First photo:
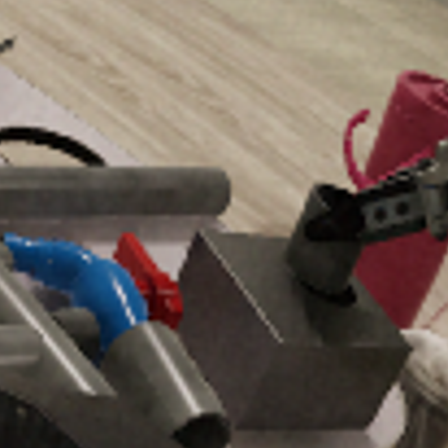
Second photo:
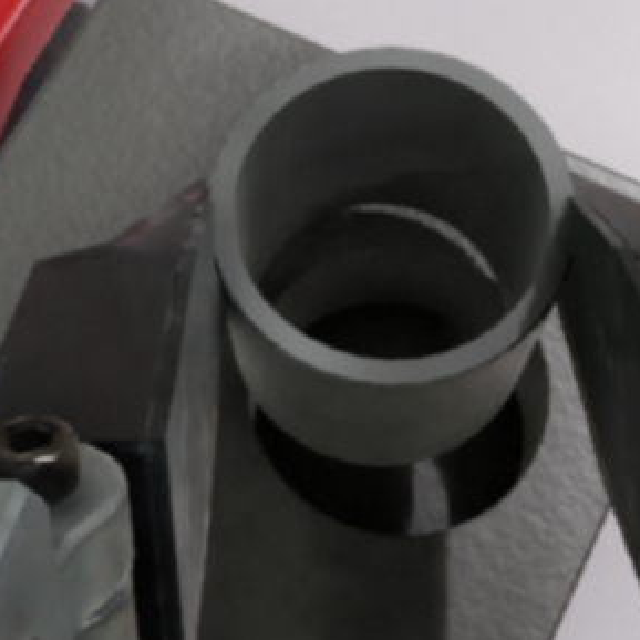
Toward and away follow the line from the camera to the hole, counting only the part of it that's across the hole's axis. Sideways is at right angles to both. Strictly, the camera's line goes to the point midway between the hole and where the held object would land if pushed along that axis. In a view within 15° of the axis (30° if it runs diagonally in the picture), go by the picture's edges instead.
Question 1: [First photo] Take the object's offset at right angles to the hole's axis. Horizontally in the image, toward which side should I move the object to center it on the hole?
The right.
